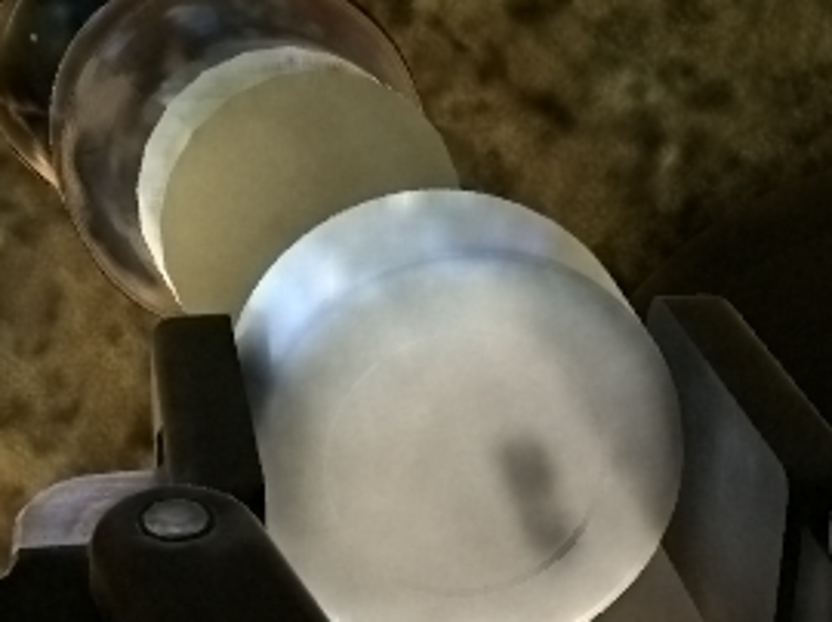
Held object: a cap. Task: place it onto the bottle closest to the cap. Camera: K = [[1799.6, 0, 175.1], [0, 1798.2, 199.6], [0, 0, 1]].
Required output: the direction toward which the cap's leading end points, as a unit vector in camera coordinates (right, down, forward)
[-0.02, -0.24, 0.97]
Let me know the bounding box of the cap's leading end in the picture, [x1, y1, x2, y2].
[223, 189, 640, 582]
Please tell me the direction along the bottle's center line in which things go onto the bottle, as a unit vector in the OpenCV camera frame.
[-0.17, -0.24, 0.96]
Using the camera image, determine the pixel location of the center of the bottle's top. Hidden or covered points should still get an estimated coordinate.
(311,223)
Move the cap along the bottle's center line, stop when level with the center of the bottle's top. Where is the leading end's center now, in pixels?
(343,294)
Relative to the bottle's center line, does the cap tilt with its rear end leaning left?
Yes
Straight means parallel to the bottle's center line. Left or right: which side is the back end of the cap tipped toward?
Left
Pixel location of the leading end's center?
(431,391)
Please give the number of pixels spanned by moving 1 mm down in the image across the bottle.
8.5
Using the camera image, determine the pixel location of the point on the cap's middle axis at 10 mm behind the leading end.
(448,428)
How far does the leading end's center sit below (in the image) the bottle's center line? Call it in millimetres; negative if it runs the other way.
8.7
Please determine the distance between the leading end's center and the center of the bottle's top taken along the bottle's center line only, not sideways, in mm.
33.0
